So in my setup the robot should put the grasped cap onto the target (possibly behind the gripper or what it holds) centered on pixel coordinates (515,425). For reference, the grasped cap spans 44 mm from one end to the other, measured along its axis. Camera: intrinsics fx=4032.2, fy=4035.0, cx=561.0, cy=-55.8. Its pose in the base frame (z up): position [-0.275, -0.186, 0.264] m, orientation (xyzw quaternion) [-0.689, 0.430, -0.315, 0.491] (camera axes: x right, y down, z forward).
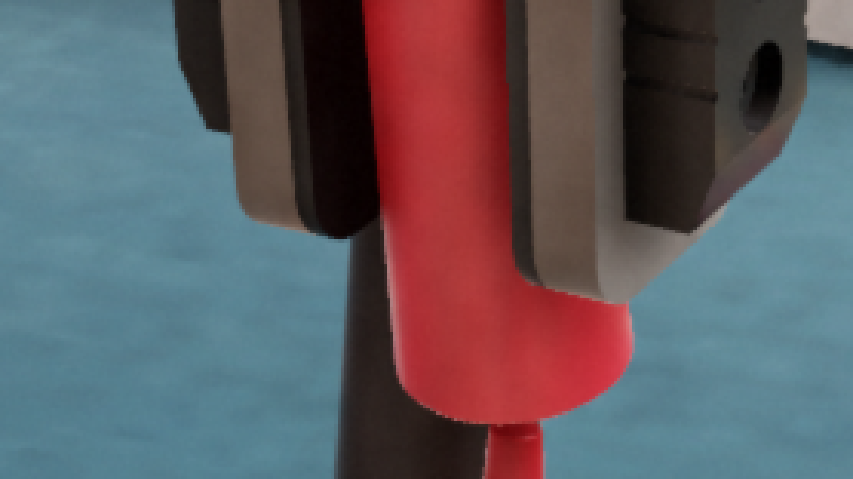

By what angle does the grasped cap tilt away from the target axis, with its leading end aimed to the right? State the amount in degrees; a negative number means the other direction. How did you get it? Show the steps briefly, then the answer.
Leading end at (514,355)
20 mm back along its center line: (487,124)
If it were straight, that would be at (517,101)
The difference has a component of 29.7 px to the left
At about 13.96 px/mm, that's 29.7 / 13.96 = 2.1 mm
Its upper end leans asin(2.1 / 20) = 6° that way, so its leading end points to the right
=> 6

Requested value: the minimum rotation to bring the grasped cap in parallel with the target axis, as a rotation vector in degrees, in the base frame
[1, 12, 0]

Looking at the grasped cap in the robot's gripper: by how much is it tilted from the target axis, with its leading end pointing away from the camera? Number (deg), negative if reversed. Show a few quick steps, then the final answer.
If it were straight, the grasped cap would be seen about 66° from end-on
It's seen about 56° from end-on
Its upper end leans 66 - 56 = 10° nearer to the camera, so its leading end points further from the camera
=> 10

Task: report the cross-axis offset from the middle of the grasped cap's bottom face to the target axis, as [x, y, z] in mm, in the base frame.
[0.1, 0.0, 0.0]

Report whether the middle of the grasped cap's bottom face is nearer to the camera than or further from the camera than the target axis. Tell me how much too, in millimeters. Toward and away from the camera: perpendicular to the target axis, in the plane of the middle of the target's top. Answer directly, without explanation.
Nearer, 0.1 mm

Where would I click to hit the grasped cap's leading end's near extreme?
(516,425)

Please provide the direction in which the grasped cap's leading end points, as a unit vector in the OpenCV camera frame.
[0.09, 0.87, 0.48]

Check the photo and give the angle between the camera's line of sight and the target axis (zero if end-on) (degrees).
65°

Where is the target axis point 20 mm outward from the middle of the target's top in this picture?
(517,174)

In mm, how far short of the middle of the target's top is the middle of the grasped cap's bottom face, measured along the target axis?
5.7 mm

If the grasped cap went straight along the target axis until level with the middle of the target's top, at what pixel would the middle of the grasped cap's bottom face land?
(514,425)
